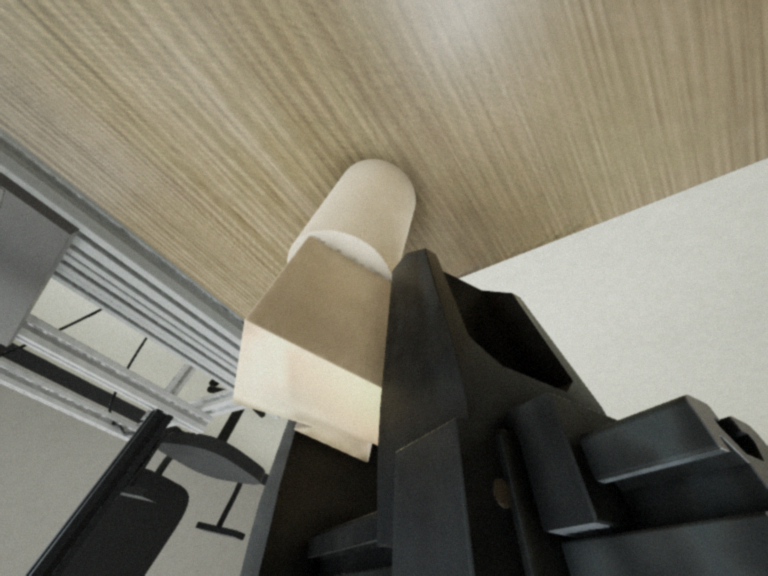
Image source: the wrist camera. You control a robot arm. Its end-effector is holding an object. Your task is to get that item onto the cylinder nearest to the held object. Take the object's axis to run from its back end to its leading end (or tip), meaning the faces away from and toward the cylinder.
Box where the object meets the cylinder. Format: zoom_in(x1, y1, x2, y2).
zoom_in(270, 220, 600, 550)
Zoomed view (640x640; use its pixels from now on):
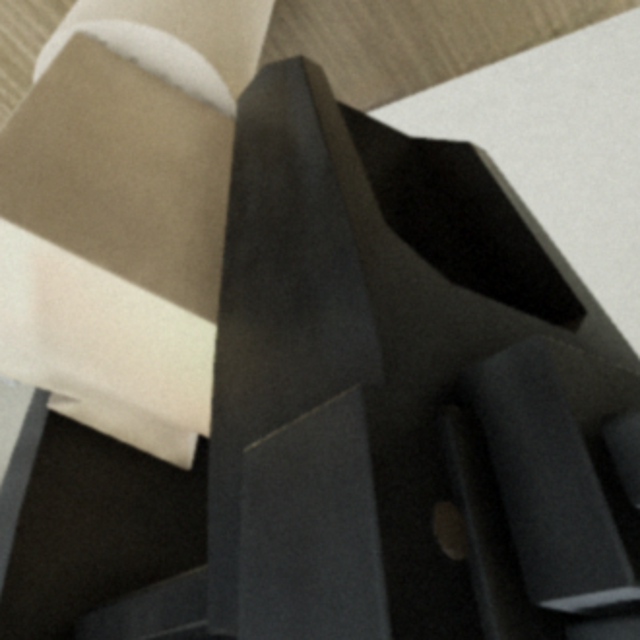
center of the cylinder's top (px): (133, 112)
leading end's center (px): (249, 196)
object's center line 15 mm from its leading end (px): (232, 279)
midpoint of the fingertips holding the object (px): (221, 235)
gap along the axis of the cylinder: 0.18 cm
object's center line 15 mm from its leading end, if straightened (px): (230, 284)
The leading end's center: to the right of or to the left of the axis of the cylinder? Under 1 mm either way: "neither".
right
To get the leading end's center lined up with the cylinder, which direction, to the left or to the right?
left
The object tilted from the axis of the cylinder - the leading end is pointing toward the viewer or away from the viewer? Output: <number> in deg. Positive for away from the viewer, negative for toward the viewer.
4
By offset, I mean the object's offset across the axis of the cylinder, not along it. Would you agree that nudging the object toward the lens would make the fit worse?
No
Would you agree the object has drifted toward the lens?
No
